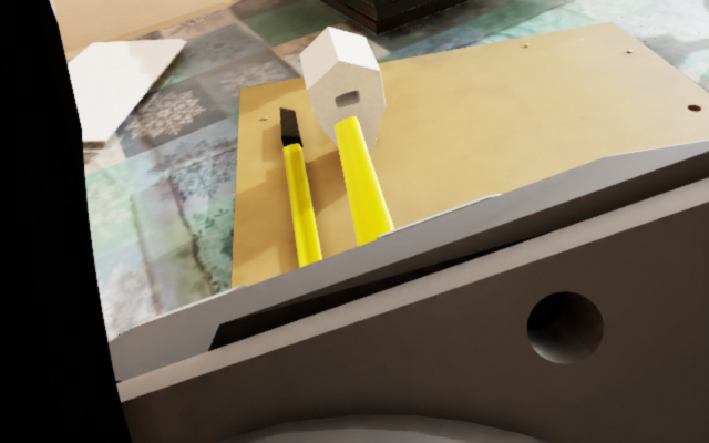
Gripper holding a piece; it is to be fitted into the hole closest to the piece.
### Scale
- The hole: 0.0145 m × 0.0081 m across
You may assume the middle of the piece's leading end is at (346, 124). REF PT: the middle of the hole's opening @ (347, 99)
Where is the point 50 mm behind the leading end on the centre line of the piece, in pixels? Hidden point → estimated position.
(358, 172)
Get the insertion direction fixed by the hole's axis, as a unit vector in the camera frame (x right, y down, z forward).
[-0.17, -0.70, 0.69]
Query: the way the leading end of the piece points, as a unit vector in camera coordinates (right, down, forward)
[-0.12, -0.60, 0.79]
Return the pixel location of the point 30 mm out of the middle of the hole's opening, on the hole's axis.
(357, 128)
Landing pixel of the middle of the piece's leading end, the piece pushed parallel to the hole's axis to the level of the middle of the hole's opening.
(340, 103)
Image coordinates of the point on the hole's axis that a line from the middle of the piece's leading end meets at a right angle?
(354, 120)
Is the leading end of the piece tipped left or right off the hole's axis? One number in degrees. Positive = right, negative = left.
1
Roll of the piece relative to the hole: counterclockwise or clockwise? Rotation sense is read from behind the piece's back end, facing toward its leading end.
counterclockwise
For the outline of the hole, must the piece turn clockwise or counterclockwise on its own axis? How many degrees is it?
clockwise, 13°
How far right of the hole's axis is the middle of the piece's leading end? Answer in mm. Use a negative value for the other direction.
-4.8
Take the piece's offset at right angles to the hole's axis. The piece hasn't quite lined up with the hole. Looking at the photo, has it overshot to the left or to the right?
It has overshot to the left.
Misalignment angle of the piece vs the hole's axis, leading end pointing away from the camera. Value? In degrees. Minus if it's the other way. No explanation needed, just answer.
9
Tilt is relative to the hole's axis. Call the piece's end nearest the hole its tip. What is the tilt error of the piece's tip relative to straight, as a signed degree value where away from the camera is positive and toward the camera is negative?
+9°
